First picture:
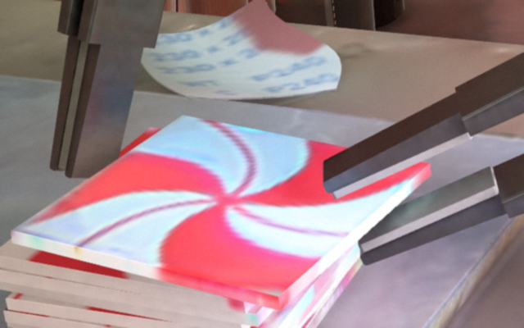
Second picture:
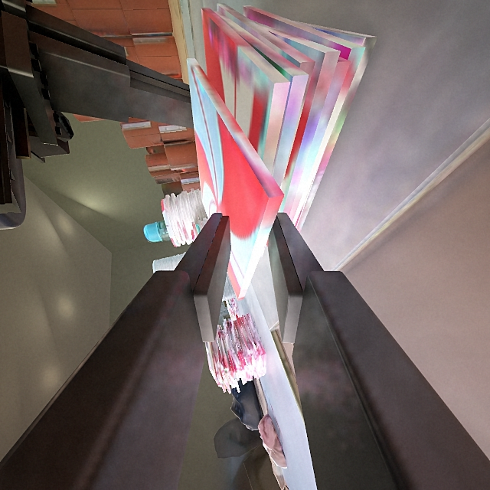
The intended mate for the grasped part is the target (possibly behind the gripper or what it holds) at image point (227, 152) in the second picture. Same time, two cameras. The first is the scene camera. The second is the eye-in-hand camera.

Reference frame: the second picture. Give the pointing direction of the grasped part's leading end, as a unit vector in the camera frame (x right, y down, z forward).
[0.93, -0.25, 0.28]

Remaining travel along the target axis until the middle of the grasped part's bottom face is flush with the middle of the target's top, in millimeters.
9.9 mm

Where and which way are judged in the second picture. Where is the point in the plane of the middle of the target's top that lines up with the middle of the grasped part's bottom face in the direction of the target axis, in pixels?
(238, 196)

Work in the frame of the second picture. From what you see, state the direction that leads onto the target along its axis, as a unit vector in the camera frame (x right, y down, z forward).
[0.95, -0.24, 0.21]

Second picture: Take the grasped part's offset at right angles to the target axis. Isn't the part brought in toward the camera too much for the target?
Yes

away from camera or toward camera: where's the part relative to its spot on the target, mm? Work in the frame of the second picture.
toward camera, 9.6 mm

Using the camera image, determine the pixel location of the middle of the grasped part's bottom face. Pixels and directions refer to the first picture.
(226, 208)

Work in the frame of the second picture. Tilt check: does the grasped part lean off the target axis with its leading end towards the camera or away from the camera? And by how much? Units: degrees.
4.2° away

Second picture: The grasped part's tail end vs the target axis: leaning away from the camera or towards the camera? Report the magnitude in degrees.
4.2° towards

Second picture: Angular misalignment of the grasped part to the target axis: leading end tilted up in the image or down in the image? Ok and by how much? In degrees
0.9° down

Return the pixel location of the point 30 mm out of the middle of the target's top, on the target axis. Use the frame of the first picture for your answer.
(179, 126)

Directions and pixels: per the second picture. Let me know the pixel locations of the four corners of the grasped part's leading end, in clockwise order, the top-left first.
(195, 58), (284, 195), (243, 298), (206, 200)

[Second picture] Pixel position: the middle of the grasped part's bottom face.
(223, 199)

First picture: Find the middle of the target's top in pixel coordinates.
(192, 204)

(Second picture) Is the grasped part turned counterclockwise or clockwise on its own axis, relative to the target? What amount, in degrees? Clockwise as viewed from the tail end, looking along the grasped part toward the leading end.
1.3° clockwise

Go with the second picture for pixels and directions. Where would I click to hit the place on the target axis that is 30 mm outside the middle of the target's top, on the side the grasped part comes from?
(178, 159)

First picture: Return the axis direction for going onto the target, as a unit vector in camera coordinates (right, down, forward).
[0.13, 0.89, 0.45]

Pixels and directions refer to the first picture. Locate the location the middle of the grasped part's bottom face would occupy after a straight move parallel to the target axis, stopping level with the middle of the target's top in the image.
(230, 234)
